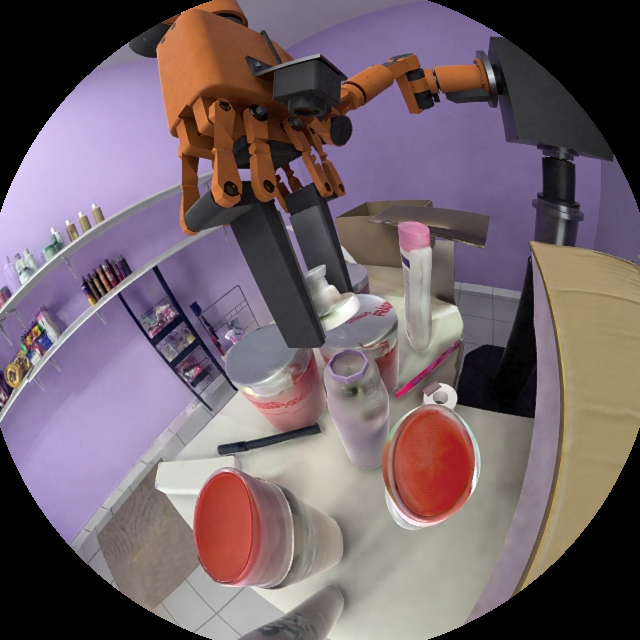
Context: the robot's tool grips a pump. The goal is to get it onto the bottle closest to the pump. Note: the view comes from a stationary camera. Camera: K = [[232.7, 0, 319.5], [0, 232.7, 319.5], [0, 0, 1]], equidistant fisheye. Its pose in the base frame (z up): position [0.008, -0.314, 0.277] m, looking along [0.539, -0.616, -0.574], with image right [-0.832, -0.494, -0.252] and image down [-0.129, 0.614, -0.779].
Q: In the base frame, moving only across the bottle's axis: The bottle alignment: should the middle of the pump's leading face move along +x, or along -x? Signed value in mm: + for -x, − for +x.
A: 0.2
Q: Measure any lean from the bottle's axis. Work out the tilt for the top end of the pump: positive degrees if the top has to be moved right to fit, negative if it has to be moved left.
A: +14.3°
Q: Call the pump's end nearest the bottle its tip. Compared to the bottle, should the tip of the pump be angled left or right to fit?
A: Left.
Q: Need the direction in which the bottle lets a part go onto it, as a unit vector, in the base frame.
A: [0.00, 0.00, -1.00]
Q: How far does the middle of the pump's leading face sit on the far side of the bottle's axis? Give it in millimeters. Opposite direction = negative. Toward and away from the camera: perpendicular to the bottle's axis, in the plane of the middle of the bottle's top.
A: 0.0
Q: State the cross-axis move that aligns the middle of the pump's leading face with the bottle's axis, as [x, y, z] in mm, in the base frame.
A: [-0.2, -0.2, 0.0]
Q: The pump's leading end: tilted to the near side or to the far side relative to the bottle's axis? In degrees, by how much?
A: Near side, 19.4°
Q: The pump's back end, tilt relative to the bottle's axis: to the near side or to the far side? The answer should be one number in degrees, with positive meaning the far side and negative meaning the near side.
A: 19.4
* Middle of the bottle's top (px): [347, 362]
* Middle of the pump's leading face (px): [335, 318]
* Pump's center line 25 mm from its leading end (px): [311, 277]
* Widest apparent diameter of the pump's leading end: 59 px
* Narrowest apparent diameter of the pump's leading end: 16 px
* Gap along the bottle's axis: 35.5 mm
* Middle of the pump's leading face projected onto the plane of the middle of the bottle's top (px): [347, 362]
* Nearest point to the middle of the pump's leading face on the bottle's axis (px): [335, 318]
